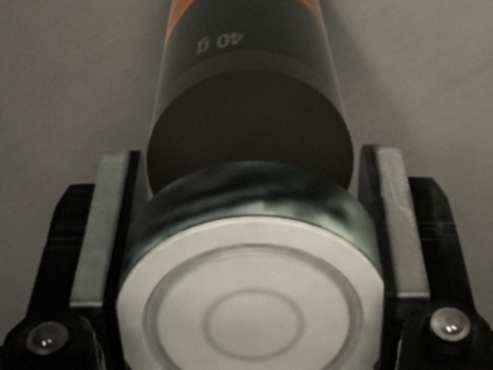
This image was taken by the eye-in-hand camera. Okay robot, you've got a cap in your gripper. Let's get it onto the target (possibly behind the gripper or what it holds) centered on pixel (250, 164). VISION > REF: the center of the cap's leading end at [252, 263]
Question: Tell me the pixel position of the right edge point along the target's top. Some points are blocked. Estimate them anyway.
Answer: [355, 160]
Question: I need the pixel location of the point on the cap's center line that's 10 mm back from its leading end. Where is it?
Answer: [253, 311]
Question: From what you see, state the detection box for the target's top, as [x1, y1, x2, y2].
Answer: [146, 70, 353, 251]
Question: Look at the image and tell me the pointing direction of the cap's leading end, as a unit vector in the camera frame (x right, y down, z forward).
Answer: [-0.03, -0.51, 0.86]
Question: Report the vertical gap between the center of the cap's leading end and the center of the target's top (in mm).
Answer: 37 mm
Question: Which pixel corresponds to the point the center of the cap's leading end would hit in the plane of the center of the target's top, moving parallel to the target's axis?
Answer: [249, 148]
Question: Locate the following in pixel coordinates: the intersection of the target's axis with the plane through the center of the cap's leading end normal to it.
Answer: [254, 282]
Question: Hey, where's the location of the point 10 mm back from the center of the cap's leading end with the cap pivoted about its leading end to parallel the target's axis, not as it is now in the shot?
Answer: [253, 304]
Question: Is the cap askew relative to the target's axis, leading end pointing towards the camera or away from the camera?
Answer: towards
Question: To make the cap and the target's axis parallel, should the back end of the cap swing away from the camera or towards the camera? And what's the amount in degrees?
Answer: towards, 8°
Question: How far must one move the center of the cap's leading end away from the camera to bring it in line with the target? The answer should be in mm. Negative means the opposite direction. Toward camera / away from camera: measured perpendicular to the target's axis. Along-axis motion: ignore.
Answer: 3
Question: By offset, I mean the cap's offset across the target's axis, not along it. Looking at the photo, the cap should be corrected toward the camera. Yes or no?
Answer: No
